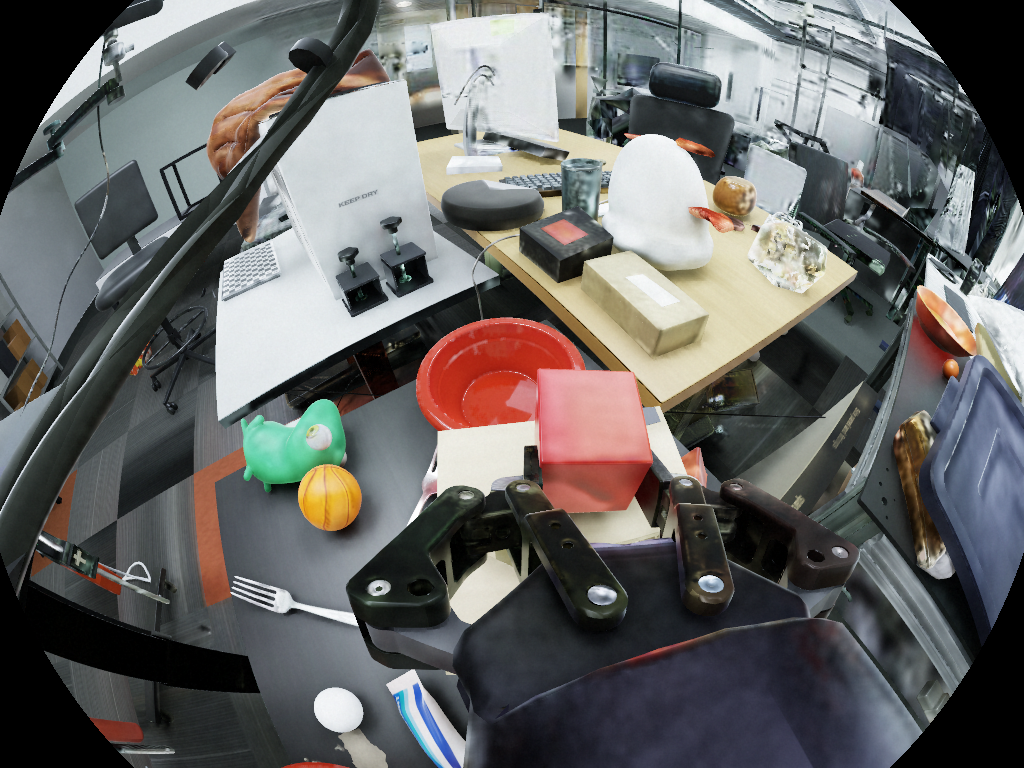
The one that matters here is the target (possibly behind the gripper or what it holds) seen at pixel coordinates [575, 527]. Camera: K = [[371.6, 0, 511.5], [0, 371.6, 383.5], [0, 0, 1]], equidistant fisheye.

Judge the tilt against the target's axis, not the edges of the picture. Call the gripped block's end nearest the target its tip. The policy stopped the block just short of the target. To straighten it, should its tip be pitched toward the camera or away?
Its tip should be pitched toward the camera.
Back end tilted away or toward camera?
toward
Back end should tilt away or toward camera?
away
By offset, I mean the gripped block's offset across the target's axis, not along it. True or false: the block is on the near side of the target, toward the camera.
False
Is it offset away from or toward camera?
Away
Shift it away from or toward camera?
Toward
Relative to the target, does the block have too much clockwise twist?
Yes.
